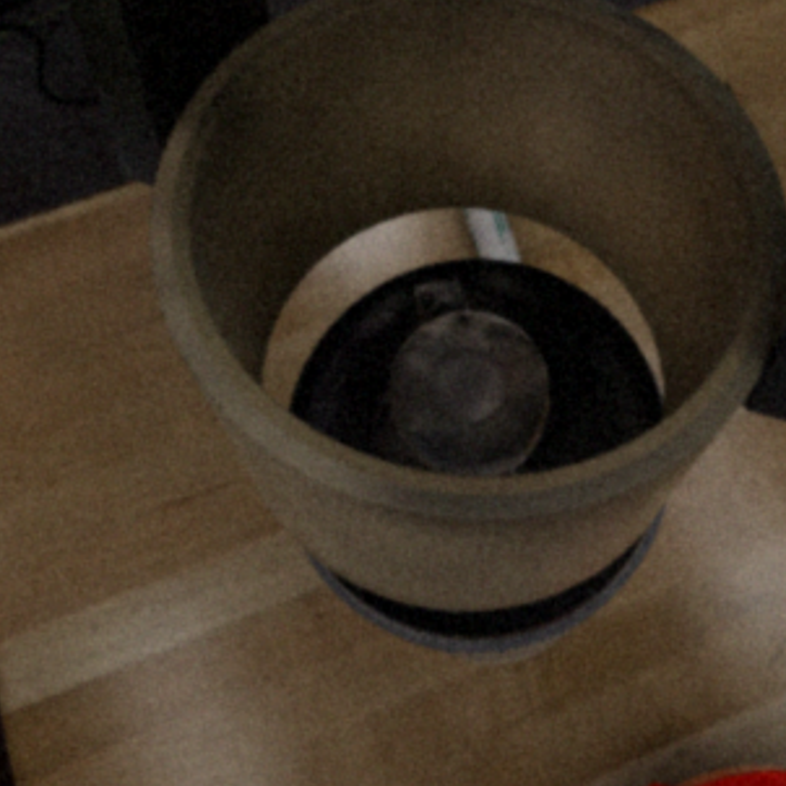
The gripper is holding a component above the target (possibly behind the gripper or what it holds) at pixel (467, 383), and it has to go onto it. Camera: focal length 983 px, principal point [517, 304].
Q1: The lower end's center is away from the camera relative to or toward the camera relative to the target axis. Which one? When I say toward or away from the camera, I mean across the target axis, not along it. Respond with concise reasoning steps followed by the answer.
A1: Lower end at [466, 378], target at [467, 383]
Gap along the axis ≈ 4.8 mm
Pushed straight on, it lands at [467, 387]
Its miss has a component of 4.3 px toward the camera
Scale that way ≈ 6.58 px/mm
Offset = 4.3 / 6.58 = 0.7 mm
Answer: Toward
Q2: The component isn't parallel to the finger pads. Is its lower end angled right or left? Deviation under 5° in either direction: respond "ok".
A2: ok
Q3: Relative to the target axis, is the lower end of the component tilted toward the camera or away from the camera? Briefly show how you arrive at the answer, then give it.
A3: If it were straight, the component would be seen about 17° from end-on
It's seen about 22° from end-on
Its back end leans 22 - 17 = 5° away from the camera, so its lower end points toward the camera
Answer: Toward
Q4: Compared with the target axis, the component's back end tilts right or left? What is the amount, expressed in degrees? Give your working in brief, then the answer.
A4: Lower end at [466, 378]
30 mm back along its center line: [475, 278]
If it were straight, that would be at [453, 302]
The difference has a component of 25.3 px right
At about 8.81 px/mm, that's 25.3 / 8.81 = 2.9 mm
Its back end leans asin(2.9 / 30) = 6° that way, so its lower end points left
Answer: Right, 6°
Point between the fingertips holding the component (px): [486, 262]
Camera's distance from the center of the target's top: 14.5 cm
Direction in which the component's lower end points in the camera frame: [-0.08, 0.45, 0.89]
